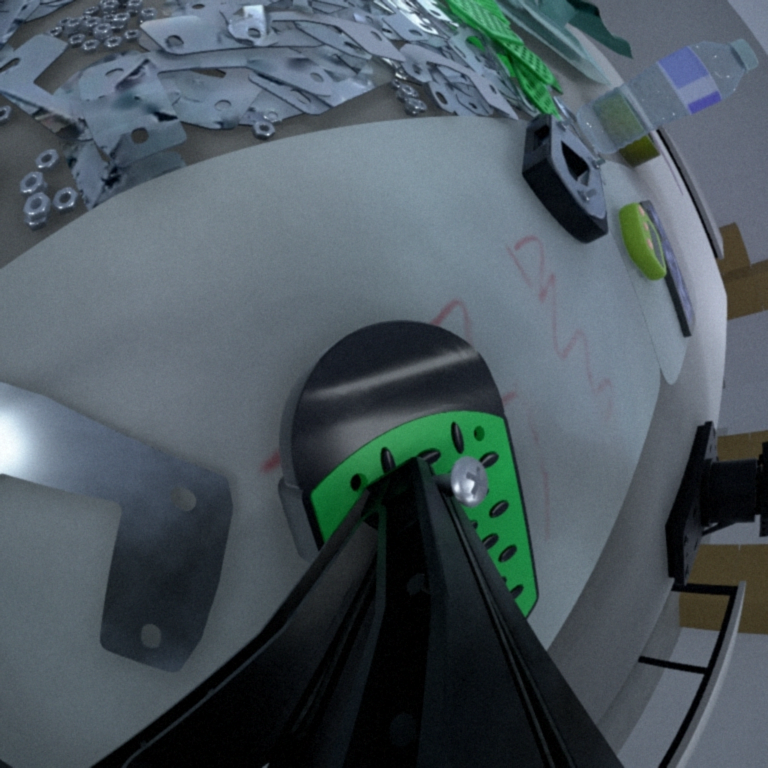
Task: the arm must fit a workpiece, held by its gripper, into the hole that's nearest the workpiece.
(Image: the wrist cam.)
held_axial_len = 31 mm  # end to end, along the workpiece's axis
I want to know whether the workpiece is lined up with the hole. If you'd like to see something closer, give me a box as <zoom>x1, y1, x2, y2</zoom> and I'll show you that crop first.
<zoom>330, 380, 500, 550</zoom>
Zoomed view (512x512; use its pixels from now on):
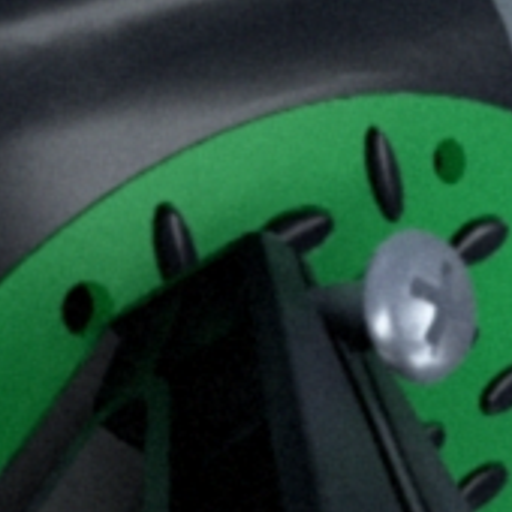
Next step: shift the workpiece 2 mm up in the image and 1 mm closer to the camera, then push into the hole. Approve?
No. Tilt the workpiece's tail end 9° down in the image and 2° closer to the camera, pivoting on its leading end. Then make that move, and guide it straight in.
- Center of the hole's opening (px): (88, 310)
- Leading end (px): (106, 347)
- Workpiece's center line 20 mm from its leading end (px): (296, 325)
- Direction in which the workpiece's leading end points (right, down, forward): [-0.57, 0.30, 0.76]
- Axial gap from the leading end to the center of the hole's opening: 2 mm
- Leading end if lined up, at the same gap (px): (101, 312)
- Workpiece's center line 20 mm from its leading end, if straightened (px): (279, 380)
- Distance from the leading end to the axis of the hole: 3 mm
